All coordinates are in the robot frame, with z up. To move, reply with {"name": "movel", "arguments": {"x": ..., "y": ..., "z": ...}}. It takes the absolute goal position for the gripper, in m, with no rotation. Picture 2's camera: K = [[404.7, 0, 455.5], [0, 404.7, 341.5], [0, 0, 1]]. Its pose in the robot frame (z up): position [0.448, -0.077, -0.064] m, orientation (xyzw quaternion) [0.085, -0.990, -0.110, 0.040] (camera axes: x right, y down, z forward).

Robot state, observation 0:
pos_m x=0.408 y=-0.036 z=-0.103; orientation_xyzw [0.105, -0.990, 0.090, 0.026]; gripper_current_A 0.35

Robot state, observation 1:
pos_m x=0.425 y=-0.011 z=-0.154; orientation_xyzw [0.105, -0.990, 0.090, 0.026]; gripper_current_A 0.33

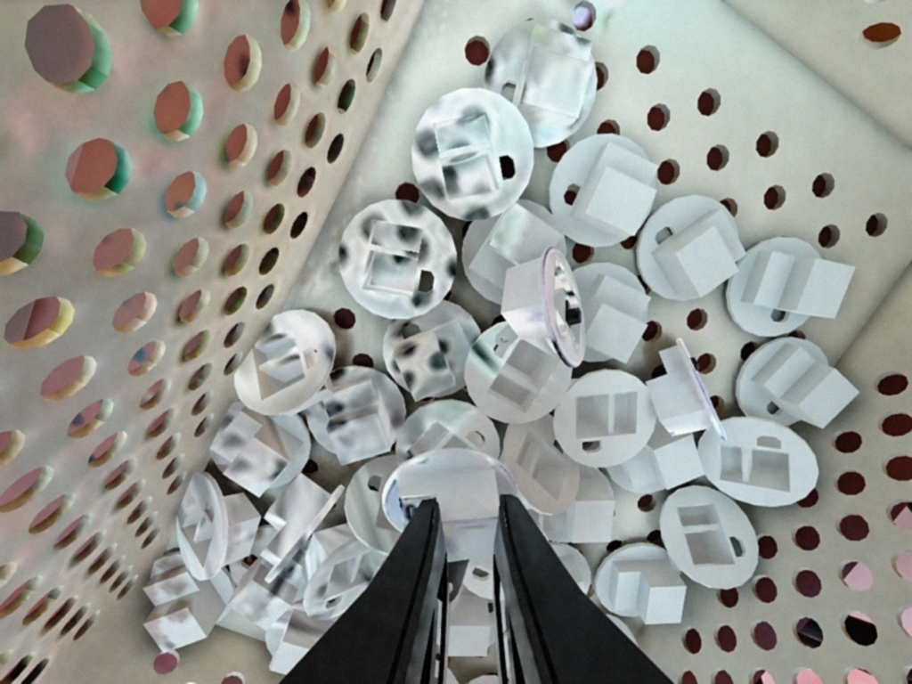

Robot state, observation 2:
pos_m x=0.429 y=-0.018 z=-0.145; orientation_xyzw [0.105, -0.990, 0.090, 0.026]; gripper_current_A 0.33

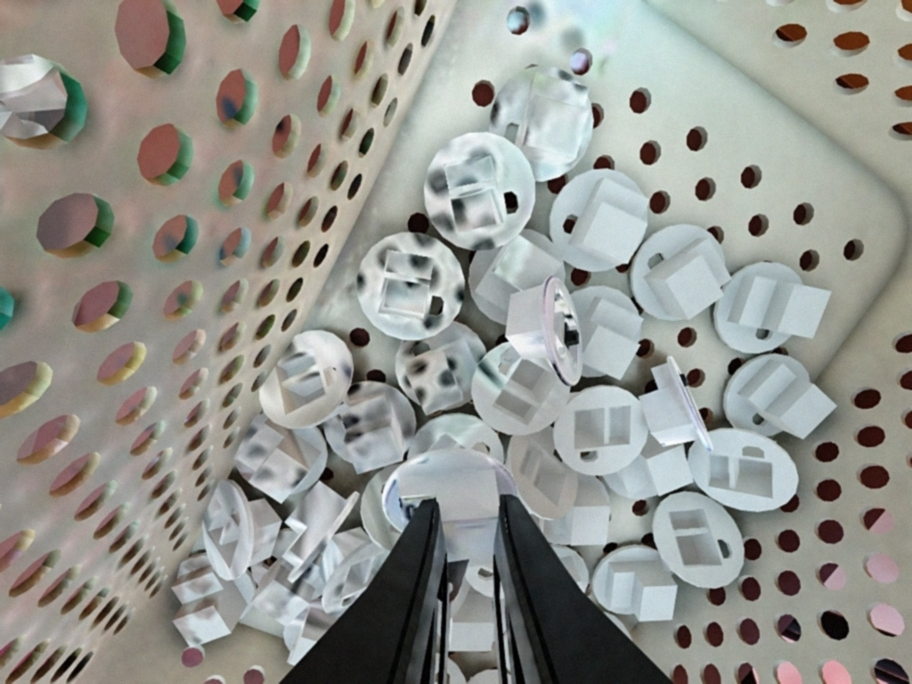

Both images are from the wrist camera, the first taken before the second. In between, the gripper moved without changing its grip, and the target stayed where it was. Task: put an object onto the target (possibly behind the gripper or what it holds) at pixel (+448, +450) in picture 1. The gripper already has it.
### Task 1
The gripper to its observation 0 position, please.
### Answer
{"name": "movel", "arguments": {"x": 0.408, "y": -0.036, "z": -0.103}}
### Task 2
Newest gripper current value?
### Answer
0.33 A
